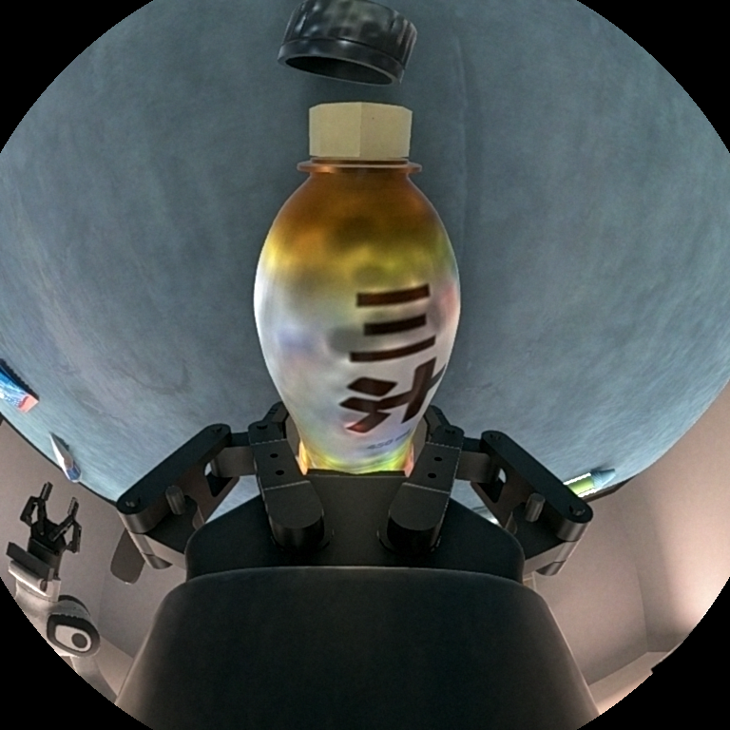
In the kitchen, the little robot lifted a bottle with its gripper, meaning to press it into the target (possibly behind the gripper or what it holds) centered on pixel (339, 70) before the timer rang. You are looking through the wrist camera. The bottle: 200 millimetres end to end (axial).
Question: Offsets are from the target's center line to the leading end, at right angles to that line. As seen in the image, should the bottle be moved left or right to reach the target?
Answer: Left
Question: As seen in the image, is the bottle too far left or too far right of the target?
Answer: Too far right
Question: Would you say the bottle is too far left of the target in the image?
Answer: No
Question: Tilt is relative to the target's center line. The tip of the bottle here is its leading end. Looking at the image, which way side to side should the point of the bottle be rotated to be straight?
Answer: Right
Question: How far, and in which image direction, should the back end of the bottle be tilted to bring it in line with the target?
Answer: 13° to the left
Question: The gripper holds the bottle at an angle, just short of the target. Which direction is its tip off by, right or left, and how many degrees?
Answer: Left, 13 degrees
